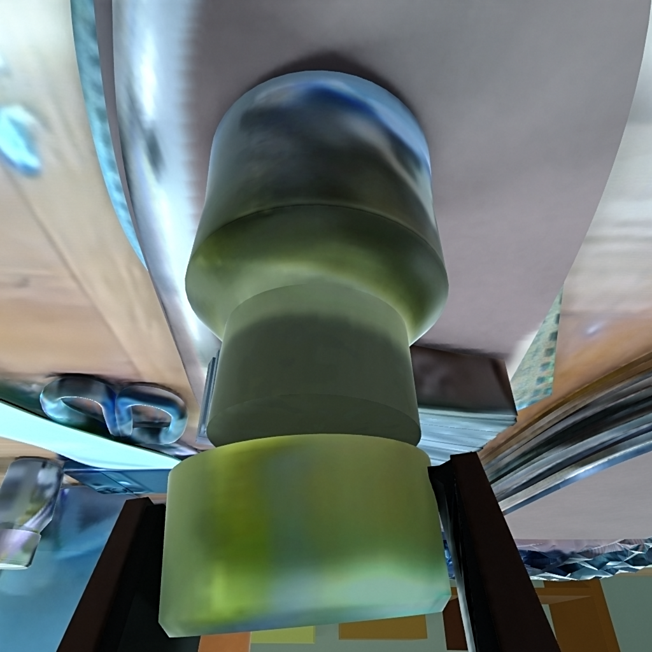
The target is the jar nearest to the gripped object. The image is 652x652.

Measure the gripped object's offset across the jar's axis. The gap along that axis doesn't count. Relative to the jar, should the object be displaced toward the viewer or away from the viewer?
Toward the viewer

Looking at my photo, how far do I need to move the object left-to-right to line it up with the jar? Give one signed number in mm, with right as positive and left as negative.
+1.8 mm

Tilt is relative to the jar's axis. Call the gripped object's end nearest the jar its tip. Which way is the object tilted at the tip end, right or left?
Left

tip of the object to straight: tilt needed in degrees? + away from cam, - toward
+3°

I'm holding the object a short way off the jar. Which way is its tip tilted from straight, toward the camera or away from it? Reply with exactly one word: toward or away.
toward

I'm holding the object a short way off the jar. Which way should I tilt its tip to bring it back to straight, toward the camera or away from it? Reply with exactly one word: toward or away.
away
